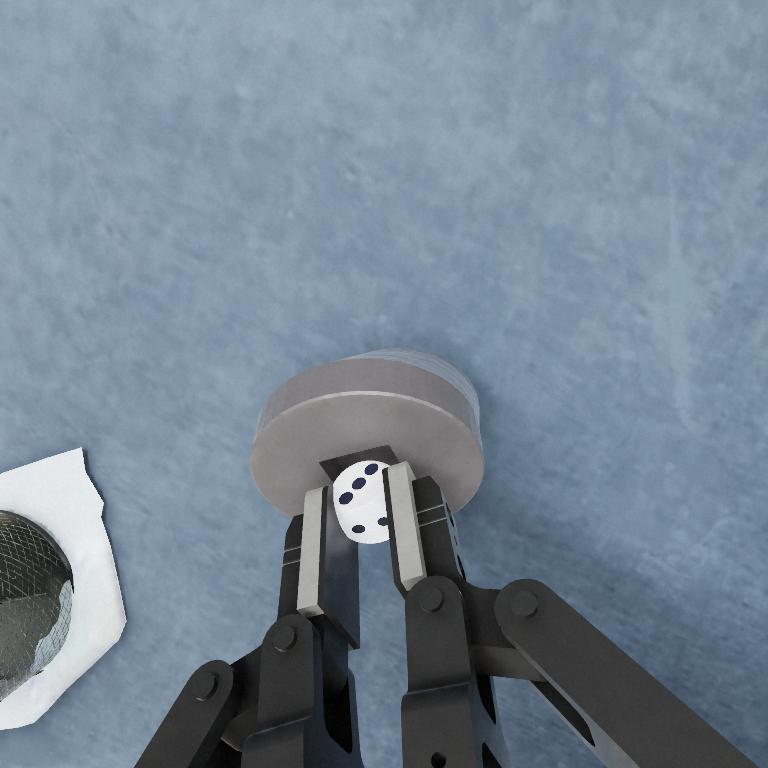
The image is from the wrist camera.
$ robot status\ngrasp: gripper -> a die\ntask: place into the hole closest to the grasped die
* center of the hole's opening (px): (367, 475)
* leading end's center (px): (369, 479)
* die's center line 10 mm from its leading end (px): (370, 506)
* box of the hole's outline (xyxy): [317, 444, 414, 503]
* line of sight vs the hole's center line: 52.8°
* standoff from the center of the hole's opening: 5.0 mm
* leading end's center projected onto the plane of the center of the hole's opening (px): (369, 466)
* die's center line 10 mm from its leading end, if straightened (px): (368, 509)
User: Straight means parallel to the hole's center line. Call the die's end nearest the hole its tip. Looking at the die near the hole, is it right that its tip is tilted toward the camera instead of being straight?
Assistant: No
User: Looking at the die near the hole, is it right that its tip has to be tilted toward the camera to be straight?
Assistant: Yes
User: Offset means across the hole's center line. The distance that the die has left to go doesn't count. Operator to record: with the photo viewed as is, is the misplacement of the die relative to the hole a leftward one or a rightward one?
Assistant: Rightward
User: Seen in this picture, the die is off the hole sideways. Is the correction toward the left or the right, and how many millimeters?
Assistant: Toward the left, 0.6 mm
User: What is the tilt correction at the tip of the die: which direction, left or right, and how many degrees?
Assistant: Right, 2.9°
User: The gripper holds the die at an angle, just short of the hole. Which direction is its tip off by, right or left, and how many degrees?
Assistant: Left, 2.9 degrees
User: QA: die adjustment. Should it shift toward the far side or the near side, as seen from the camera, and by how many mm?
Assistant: Far side, 4.5 mm
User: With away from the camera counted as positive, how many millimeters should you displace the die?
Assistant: 4.5 mm
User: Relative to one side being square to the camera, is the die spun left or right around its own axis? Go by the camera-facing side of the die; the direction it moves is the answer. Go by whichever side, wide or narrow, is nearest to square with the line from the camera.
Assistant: left
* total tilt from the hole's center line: 6.8°
